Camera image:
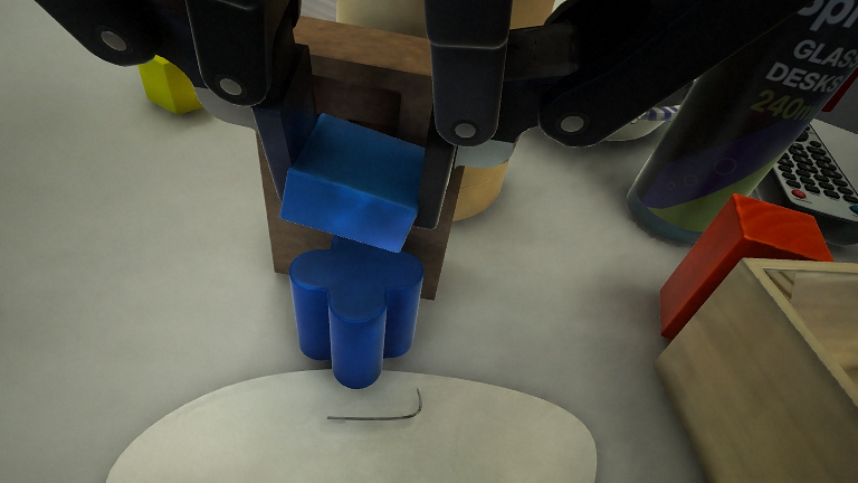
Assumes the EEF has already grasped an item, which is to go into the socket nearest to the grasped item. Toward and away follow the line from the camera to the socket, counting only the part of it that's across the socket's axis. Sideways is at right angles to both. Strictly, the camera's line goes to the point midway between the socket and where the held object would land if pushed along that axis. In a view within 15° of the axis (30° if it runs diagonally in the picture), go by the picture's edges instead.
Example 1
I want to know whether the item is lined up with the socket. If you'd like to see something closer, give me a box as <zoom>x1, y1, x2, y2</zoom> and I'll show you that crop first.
<zoom>230, 10, 540, 320</zoom>
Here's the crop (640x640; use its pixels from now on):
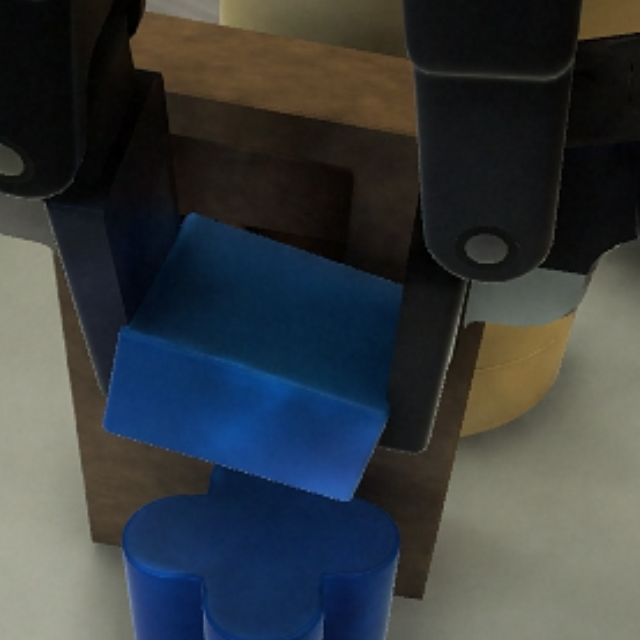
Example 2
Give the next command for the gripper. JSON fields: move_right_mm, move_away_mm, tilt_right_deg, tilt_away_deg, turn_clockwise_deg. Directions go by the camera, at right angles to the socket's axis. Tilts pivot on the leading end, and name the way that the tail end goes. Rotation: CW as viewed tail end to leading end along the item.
{"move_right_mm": -13.3, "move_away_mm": -1.7, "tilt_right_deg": -1, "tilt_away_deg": 1, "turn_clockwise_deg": -11}
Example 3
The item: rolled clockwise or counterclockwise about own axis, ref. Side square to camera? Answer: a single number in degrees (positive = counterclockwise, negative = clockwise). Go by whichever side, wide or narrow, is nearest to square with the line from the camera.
2
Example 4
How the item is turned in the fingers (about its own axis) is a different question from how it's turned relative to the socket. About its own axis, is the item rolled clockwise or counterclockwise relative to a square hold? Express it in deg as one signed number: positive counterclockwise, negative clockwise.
-10
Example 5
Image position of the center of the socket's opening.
(225, 211)
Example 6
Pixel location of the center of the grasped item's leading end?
(289, 295)
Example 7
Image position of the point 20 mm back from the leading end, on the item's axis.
(261, 377)
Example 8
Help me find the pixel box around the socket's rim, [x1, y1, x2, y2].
[95, 119, 355, 293]
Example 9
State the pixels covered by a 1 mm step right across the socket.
7.0
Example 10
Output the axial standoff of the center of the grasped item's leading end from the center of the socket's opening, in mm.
9.6
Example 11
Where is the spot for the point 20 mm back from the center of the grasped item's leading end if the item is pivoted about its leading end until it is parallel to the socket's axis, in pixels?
(257, 376)
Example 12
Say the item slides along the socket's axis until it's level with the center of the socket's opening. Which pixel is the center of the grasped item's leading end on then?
(302, 261)
